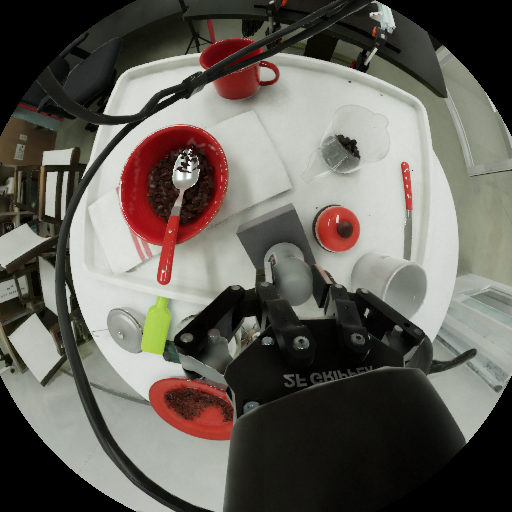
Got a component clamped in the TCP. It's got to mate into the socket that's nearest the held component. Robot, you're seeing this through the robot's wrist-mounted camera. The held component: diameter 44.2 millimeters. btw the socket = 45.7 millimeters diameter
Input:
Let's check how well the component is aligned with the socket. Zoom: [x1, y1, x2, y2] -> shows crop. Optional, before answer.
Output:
[210, 220, 330, 340]
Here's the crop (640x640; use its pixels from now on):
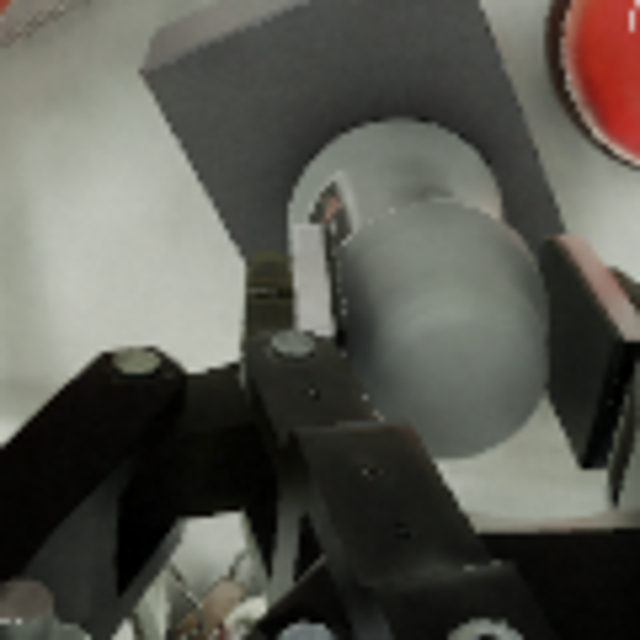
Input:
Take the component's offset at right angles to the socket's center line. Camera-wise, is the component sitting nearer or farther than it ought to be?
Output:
nearer
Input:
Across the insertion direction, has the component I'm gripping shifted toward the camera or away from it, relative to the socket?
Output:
It has shifted toward the camera.
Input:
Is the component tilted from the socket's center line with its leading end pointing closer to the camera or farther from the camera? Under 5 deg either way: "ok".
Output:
Farther
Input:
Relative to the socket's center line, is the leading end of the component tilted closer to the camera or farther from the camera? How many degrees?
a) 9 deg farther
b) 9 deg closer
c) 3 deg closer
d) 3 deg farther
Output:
a
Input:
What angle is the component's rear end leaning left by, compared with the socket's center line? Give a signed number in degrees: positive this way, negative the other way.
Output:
-4
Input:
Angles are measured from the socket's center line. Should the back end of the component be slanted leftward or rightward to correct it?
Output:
It should be slanted leftward.
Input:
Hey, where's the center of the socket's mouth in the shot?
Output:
(397, 216)
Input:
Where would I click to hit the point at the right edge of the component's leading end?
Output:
(499, 203)
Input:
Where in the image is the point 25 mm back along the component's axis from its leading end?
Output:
(413, 268)
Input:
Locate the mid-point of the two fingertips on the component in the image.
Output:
(430, 286)
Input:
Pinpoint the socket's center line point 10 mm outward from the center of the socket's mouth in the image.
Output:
(400, 240)
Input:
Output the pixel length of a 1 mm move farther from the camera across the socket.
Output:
4.1
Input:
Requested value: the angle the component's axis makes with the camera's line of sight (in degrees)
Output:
21
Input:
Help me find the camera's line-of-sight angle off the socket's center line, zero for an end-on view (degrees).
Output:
29
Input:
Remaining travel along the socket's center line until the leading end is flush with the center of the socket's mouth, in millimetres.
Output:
7 mm
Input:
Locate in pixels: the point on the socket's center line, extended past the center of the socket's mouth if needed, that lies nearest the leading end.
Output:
(399, 231)
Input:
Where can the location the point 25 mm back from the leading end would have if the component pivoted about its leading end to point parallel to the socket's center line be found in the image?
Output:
(405, 288)
